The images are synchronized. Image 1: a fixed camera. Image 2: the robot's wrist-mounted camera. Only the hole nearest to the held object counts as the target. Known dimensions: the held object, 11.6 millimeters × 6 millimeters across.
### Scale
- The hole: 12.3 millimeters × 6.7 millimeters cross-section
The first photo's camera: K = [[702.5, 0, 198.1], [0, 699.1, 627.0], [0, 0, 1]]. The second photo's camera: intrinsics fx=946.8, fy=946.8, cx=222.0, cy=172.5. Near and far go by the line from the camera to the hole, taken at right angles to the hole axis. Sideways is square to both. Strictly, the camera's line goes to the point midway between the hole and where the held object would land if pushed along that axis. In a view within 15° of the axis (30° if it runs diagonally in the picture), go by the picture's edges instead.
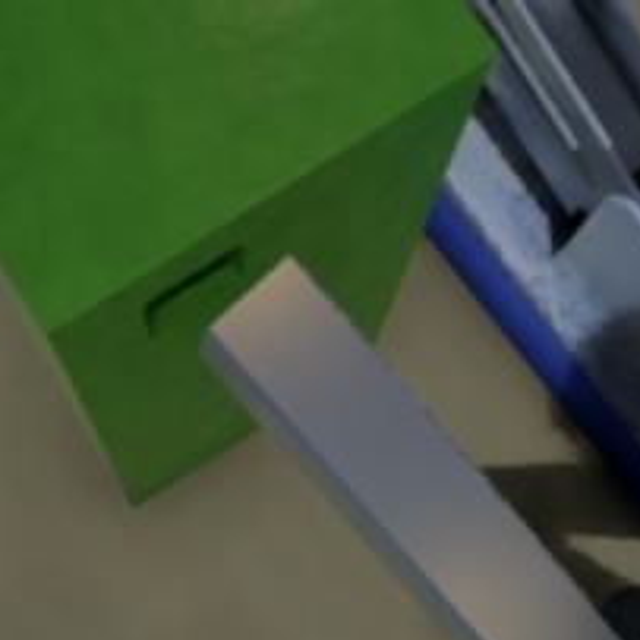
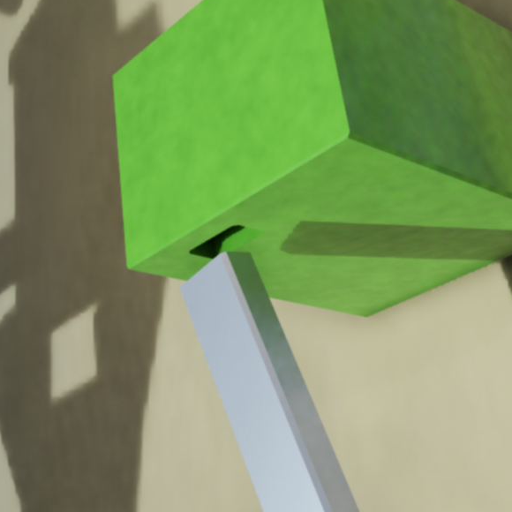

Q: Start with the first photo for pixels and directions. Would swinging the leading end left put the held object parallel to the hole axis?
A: No

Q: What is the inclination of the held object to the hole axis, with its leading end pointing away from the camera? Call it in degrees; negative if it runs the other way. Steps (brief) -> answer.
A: If it were straight, the held object would be seen about 65° from end-on
It's seen about 78° from end-on
Its back end leans 78 - 65 = 13° farther from the camera, so its leading end points closer to the camera
=> -13

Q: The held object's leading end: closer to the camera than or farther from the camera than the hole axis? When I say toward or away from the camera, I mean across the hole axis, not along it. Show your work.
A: The first photo: leading end at (244, 305), hole at (195, 292)
The second photo: leading end at (213, 271), hole at (225, 242)
Let g be the gap along the axis, d the offset away from the first photo's camera, and s the offset to the right in the first photo
s ≈ 3.2 mm
In the first photo it looks 3.8 mm out along the axis: 0.89 g + 0.46 d - 0.01 s = 3.8
In the second photo it looks -2.5 mm across the axis (right is positive): 0.89 d + 0.45 s = -2.5
Solving: g = 6.6 mm, d = -4.4 mm
=> Closer

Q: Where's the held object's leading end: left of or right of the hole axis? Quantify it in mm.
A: Right, 3.2 mm

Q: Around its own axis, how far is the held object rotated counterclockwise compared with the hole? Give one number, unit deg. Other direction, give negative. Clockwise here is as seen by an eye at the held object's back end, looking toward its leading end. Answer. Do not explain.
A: -1

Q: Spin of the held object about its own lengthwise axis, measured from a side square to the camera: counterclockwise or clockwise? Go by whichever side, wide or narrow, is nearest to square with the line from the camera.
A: Clockwise
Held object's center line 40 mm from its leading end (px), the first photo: (509, 608)
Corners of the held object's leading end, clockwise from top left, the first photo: (203, 332), (294, 250), (282, 280), (198, 355)
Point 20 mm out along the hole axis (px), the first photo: (300, 445)
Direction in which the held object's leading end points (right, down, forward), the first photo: [-0.67, -0.74, -0.07]
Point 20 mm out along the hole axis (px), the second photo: (241, 362)
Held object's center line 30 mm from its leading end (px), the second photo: (286, 456)
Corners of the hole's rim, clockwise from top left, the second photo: (185, 252), (235, 224), (266, 232), (216, 259)
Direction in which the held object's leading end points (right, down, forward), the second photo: [-0.35, -0.82, 0.45]
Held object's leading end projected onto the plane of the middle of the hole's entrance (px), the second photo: (208, 232)
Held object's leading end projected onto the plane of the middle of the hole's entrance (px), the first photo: (208, 252)

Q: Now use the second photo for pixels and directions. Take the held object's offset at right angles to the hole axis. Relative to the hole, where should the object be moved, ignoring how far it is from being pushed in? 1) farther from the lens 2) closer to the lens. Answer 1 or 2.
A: 1

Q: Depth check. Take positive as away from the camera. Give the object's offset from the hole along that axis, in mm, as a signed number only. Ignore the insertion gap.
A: -4.9
